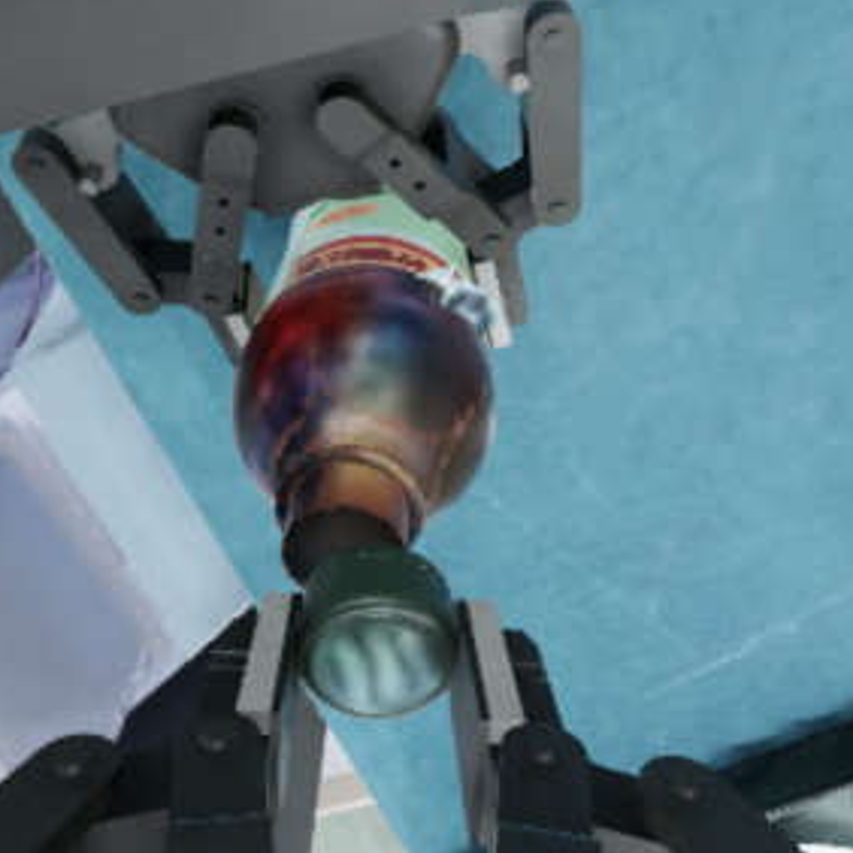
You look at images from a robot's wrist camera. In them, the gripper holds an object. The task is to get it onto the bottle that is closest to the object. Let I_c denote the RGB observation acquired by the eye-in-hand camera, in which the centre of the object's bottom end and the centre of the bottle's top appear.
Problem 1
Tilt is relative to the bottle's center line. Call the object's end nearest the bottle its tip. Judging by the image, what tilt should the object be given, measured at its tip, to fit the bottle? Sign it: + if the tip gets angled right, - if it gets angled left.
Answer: 3°
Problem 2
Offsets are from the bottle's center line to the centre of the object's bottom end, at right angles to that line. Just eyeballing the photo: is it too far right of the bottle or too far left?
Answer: It's too far right.
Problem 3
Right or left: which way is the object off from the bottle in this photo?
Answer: It's off to the right.
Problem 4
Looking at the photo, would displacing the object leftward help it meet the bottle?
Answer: Yes
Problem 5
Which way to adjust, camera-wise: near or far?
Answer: Near.
